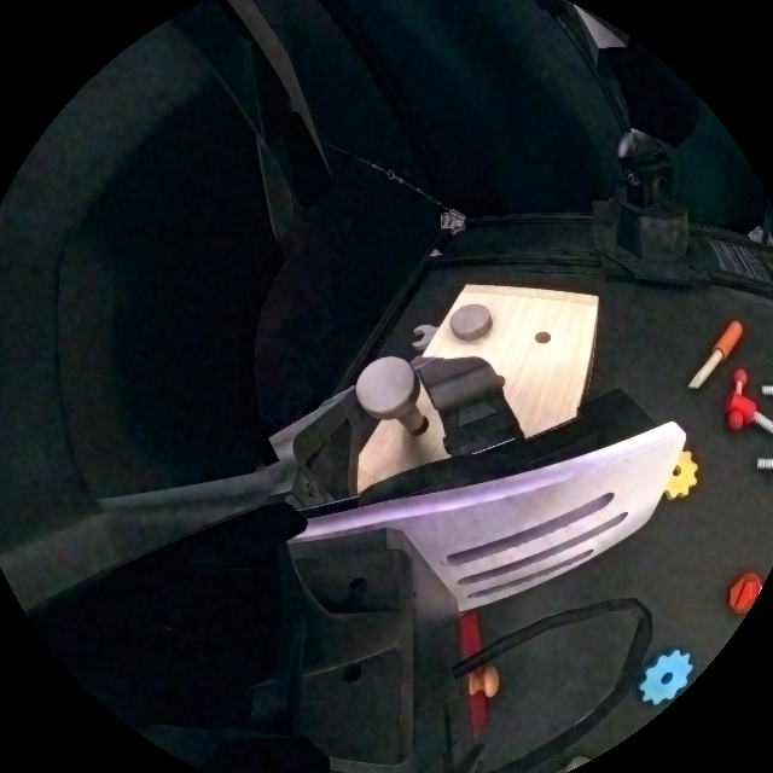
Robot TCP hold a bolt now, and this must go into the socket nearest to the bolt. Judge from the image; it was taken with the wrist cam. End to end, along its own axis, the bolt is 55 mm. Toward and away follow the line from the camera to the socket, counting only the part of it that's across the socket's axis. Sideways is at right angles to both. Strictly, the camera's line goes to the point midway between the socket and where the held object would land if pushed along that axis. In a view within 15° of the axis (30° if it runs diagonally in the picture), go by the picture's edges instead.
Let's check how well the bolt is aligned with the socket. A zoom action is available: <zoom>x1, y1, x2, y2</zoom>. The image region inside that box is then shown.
<zoom>330, 340, 460, 470</zoom>
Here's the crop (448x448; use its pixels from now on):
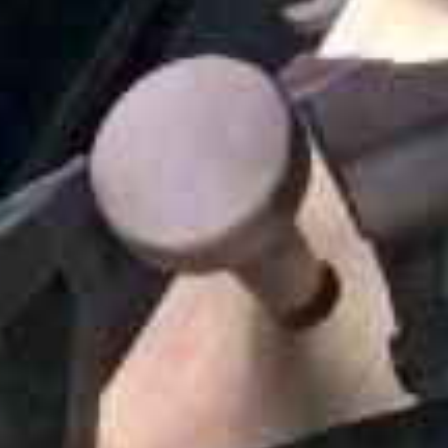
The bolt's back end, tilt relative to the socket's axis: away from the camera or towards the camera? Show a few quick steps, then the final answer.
If it were straight, the bolt would be seen about 38° from end-on
It's seen about 27° from end-on
Its back end leans 38 - 27 = 11° towards the camera, so its bottom points away from the camera
So: towards
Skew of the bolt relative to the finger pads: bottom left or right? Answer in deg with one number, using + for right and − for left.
1
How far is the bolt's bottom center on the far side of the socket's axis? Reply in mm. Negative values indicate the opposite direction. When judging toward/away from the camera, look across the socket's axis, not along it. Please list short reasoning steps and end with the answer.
Bottom at [287, 277], socket at [302, 294]
Gap along the axis ≈ 2.7 mm
Pushed straight in, it lands at [292, 284]
Its miss has a component of 13.7 px away from the camera
Scale that way ≈ 4.04 px/mm
Offset = 13.7 / 4.04 = 3.4 mm
So: 3.4
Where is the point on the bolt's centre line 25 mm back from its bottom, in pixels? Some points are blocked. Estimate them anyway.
[247, 226]
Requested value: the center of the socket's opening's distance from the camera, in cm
20.0 cm
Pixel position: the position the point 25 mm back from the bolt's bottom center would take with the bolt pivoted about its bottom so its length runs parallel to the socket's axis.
[235, 208]
